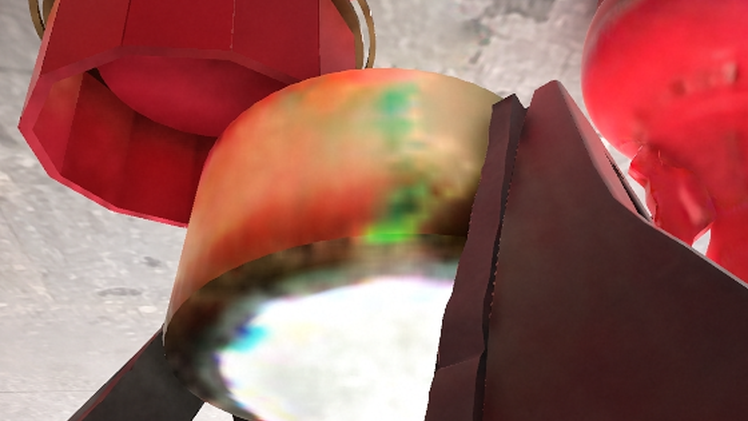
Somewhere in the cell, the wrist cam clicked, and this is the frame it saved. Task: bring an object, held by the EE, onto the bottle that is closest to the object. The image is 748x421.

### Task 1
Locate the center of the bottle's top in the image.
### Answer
[202, 157]
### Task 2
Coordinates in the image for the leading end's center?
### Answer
[383, 205]
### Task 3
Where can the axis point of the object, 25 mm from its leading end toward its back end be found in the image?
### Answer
[393, 387]
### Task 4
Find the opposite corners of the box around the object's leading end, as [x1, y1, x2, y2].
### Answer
[200, 63, 556, 296]
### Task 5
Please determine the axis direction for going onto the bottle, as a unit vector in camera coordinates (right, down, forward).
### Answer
[-0.09, -0.87, 0.48]
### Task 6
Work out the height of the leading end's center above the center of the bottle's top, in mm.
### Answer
6.5 mm
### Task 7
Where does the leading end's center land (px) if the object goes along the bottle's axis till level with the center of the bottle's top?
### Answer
[380, 163]
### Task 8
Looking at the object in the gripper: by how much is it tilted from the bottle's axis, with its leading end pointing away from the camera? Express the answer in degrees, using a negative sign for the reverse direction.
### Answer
10
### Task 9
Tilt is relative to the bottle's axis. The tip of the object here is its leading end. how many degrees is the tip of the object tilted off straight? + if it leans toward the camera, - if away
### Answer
-10°
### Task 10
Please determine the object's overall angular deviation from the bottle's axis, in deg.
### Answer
10°
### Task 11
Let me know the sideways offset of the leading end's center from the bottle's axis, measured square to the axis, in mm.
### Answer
23.0 mm
